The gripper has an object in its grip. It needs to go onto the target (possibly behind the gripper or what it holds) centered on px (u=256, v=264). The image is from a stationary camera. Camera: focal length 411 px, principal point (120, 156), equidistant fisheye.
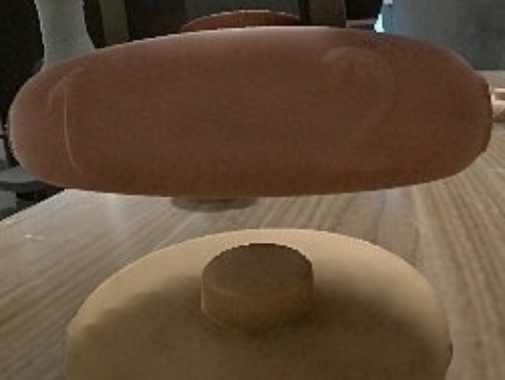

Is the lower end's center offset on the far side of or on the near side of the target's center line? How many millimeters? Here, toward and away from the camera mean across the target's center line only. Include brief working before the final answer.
Lower end at (250, 166), target at (256, 264)
Gap along the axis ≈ 25.1 mm
Pushed straight on, it lands at (256, 282)
Its miss has a component of 17.9 px to the near side
Scale that way ≈ 2.26 px/mm
Offset = 17.9 / 2.26 = 7.9 mm
Answer: near side, 7.9 mm
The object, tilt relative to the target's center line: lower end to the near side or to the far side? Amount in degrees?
near side, 10 degrees
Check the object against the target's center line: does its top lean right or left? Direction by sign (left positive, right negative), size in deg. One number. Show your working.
Lower end at (250, 166)
20 mm back along its center line: (245, 60)
If it were straight, that would be at (239, 59)
The difference has a component of 6.3 px right
At about 5.34 px/mm, that's 6.3 / 5.34 = 1.2 mm
Its top leans asin(1.2 / 20) = 3° that way, so its lower end points left
Answer: -3
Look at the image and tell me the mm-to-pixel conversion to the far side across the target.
2.1
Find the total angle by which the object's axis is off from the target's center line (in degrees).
11 degrees
